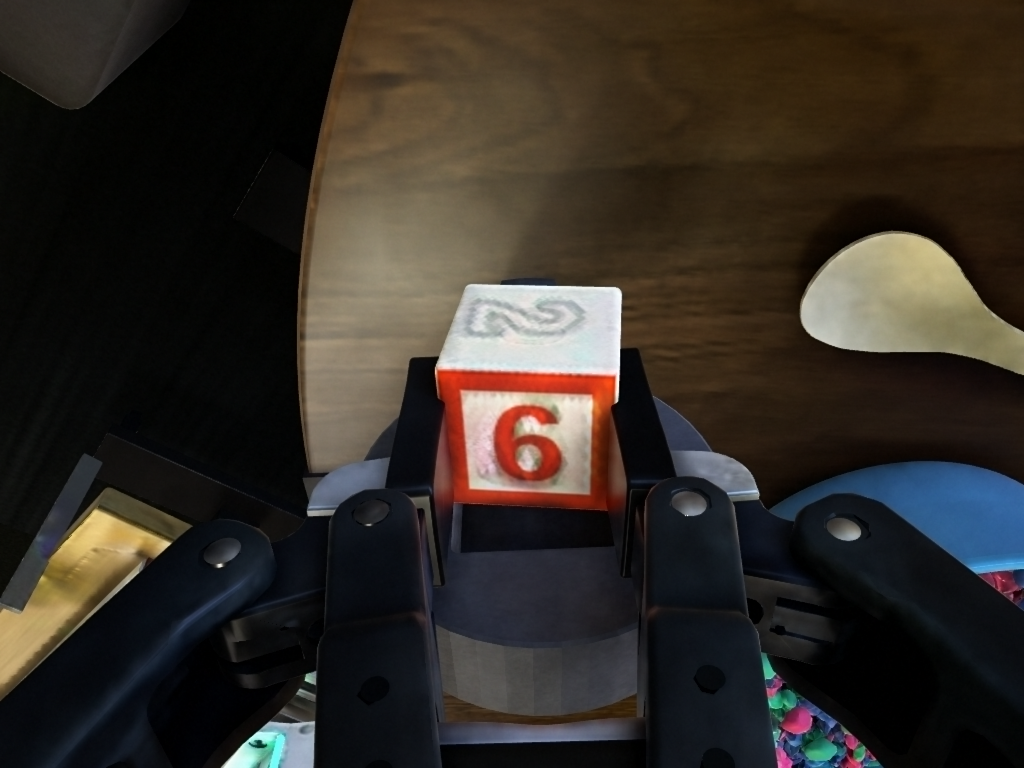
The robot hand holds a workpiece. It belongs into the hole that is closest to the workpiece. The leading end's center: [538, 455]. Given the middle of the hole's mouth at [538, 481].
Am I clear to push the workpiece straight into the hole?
No. Tilt the workpiece's rear end 6 deg toward the viewer, pivoting on its leading end. Turn it 8 deg anticlockwise, as seen from its rear end. Then guide it straight in.
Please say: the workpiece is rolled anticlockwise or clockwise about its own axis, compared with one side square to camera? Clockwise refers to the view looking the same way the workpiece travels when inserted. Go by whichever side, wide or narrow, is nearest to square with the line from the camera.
Clockwise
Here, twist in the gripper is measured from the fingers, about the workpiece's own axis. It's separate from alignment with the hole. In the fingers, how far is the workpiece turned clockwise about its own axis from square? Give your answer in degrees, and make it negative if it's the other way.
+8
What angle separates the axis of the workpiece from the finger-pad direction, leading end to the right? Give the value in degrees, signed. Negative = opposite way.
0
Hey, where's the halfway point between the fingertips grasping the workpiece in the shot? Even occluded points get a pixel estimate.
[526, 396]
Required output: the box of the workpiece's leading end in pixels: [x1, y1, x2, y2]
[448, 406, 616, 515]
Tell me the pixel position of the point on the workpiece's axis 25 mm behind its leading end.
[536, 345]
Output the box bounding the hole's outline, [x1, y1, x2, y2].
[450, 420, 634, 552]
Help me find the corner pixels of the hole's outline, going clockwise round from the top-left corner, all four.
[458, 425], [613, 420], [634, 547], [450, 552]
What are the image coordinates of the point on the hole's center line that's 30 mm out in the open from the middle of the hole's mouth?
[537, 363]
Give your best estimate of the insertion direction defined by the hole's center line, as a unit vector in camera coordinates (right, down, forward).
[0.03, 0.77, 0.64]
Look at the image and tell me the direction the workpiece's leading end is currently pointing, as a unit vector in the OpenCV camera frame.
[0.03, 0.83, 0.56]
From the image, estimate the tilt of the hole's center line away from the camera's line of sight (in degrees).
43 deg
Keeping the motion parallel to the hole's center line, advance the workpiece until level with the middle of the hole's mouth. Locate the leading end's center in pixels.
[538, 482]
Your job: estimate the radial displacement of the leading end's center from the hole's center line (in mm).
0.4 mm
